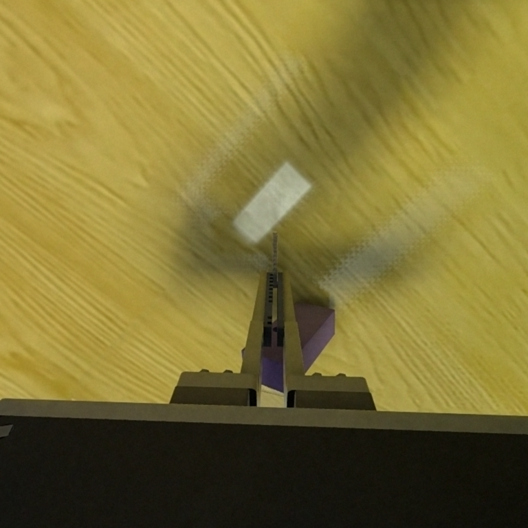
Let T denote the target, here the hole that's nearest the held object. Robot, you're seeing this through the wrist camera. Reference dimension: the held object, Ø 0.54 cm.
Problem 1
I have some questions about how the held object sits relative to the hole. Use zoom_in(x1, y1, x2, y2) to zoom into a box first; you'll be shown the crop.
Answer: zoom_in(230, 240, 350, 360)
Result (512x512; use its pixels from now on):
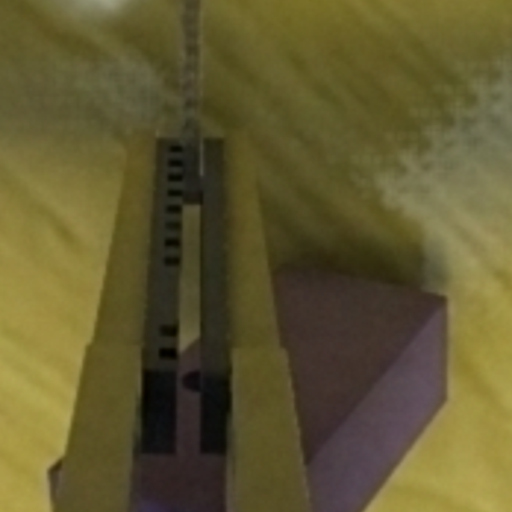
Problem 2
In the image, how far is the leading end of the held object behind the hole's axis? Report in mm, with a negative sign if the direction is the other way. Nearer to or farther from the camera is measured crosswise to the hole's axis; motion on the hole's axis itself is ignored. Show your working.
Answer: Leading end at (189, 199), hole at (201, 380)
Gap along the axis ≈ 28.0 mm
Pushed straight in, it lands at (200, 368)
Its miss has a component of 12.1 px away from the viewer
Scale that way ≈ 3.42 px/mm
Offset = 12.1 / 3.42 = 3.5 mm
Final answer: 3.5
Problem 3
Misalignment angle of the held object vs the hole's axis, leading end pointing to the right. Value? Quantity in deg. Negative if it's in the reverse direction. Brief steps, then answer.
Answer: Leading end at (189, 199)
30 mm back along its center line: (191, 7)
If it were straight, that would be at (176, 0)
The difference has a component of 14.2 px to the right
At about 7.32 px/mm, that's 14.2 / 7.32 = 1.9 mm
Its back end leans asin(1.9 / 30) = 4° that way, so its leading end points to the left
Final answer: -4
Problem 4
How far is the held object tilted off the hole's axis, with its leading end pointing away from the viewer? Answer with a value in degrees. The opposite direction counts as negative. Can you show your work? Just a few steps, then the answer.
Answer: If it were straight, the held object would be seen about 67° from end-on
It's seen about 60° from end-on
Its back end leans 67 - 60 = 7° toward the viewer, so its leading end points away from the viewer
Final answer: 7
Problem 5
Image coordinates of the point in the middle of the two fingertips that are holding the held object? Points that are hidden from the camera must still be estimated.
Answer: (189, 169)
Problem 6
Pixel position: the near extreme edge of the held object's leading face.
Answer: (189, 208)
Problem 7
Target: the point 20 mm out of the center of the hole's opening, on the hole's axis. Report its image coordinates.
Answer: (193, 260)
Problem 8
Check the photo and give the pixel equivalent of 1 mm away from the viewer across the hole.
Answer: 3.5
